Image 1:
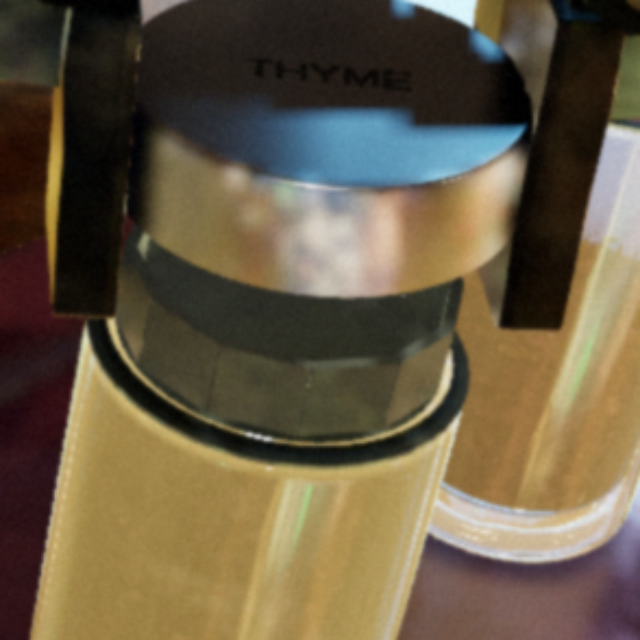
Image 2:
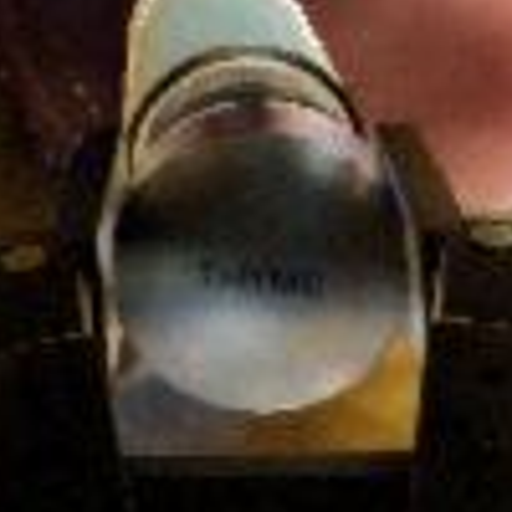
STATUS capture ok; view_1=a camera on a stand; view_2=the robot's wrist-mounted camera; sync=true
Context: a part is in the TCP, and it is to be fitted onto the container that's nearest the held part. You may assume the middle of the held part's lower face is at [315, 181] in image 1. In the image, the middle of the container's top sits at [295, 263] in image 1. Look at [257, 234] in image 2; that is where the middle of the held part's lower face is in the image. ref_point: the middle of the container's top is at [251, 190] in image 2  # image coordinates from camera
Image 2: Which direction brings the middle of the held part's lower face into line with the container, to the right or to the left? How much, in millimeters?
right, 0.5 mm
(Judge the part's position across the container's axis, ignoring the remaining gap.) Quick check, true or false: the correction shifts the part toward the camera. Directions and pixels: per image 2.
True
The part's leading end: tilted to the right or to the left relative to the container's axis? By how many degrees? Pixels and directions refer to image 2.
right, 5°
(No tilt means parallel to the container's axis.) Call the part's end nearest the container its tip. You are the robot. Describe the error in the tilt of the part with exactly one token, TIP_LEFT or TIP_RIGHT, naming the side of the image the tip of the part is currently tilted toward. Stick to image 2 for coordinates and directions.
TIP_RIGHT
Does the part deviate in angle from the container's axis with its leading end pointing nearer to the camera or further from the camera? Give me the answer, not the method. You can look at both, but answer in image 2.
further
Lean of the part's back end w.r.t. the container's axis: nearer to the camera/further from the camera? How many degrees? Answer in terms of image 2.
nearer, 2°
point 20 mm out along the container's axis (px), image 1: [331, 106]
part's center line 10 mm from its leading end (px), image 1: [325, 99]
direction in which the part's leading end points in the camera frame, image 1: [-0.08, 0.85, 0.53]
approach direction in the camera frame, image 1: [-0.17, 0.83, 0.53]
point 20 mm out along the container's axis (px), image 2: [265, 253]
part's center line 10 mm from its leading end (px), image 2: [259, 268]
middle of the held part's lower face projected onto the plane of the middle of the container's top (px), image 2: [249, 198]
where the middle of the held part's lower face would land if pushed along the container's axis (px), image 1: [294, 271]
